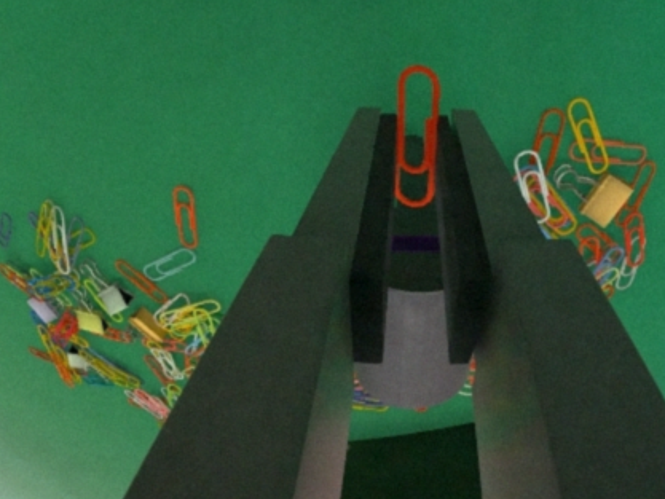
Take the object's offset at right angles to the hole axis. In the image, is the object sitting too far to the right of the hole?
No

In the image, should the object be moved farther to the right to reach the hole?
Yes

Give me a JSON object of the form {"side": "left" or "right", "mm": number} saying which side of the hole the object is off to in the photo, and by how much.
{"side": "left", "mm": 1.6}

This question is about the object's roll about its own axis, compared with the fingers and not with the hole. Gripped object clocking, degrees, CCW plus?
-14°

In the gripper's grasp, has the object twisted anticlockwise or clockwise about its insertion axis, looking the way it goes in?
Clockwise

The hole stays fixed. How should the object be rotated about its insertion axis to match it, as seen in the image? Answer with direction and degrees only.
counterclockwise 16 degrees
